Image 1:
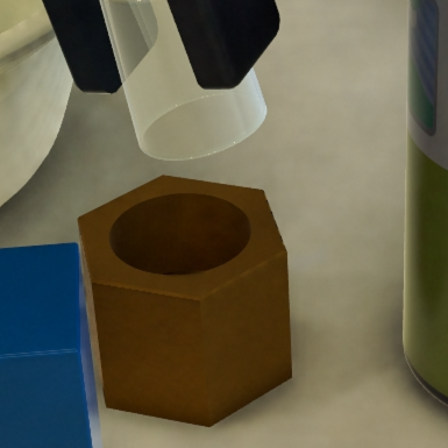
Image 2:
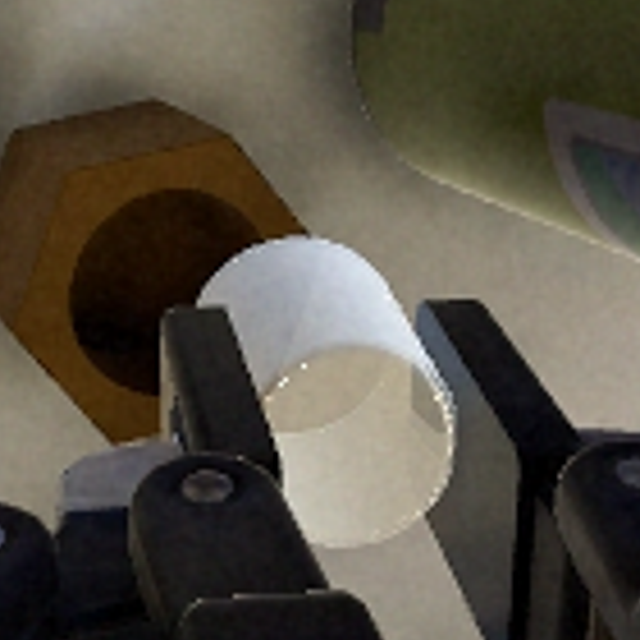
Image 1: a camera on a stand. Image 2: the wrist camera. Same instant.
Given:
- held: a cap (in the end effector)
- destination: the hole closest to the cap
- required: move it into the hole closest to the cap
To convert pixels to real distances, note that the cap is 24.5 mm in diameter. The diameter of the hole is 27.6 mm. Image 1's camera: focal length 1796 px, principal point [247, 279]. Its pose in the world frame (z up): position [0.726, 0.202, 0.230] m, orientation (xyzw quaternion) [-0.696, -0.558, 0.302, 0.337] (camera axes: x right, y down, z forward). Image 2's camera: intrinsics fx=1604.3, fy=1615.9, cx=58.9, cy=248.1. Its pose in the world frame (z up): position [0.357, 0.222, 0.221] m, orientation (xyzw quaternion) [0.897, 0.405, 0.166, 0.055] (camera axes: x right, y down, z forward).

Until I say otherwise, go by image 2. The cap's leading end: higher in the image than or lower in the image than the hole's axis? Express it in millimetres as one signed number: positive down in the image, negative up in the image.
-0.9
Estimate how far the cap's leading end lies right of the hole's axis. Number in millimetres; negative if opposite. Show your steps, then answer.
Leading end at [293, 339], hole at [172, 293]
Gap along the axis ≈ 25.2 mm
Pushed straight in, it lands at [217, 283]
Its miss has a component of 45.6 px right
Scale that way ≈ 7.31 px/mm
Offset = 45.6 / 7.31 = 6.2 mm
=> +6.2
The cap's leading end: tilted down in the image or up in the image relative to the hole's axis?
Up
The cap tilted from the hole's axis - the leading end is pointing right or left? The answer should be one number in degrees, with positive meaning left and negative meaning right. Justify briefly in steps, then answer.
Leading end at [293, 339]
30 mm back along its center line: [347, 442]
If it were straight, that would be at [412, 428]
The difference has a component of 61.4 px left
At about 9.44 px/mm, that's 61.4 / 9.44 = 6.5 mm
Its back end leans asin(6.5 / 30) = 13° that way, so its leading end points right
=> -13
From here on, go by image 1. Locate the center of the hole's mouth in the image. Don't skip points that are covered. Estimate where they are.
[180, 232]
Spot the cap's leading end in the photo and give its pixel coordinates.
[202, 126]
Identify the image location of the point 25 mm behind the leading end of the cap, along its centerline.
[165, 4]
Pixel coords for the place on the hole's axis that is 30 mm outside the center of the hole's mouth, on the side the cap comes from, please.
[169, 99]
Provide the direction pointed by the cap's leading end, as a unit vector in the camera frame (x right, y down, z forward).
[0.25, 0.82, 0.51]
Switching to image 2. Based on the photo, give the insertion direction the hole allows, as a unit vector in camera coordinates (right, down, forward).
[-0.25, -0.23, 0.94]
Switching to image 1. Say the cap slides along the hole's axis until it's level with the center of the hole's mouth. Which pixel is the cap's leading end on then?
[210, 238]
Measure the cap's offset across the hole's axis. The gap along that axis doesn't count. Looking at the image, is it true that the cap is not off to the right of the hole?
No
